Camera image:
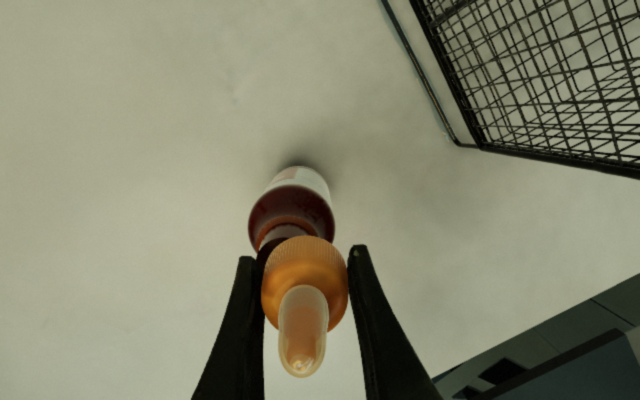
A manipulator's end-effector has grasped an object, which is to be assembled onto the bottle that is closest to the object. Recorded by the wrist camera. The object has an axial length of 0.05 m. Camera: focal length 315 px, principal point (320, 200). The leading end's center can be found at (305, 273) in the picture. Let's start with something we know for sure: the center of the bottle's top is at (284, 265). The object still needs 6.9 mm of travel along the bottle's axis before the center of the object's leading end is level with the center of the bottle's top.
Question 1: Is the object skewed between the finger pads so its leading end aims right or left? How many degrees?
1° right

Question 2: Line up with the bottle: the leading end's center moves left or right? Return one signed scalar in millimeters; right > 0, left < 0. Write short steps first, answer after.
Leading end at (305, 273), bottle at (284, 265)
Gap along the axis ≈ 6.9 mm
Pushed straight on, it lands at (306, 266)
Its miss has a component of 21.6 px right
Scale that way ≈ 2.39 px/mm
Offset = 21.6 / 2.39 = 9.0 mm
=> -9.0
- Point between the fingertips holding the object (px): (303, 258)
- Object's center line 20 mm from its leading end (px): (304, 300)
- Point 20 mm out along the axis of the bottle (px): (279, 288)
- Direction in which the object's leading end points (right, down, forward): [-0.02, -0.23, 0.97]
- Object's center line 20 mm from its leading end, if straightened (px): (304, 300)
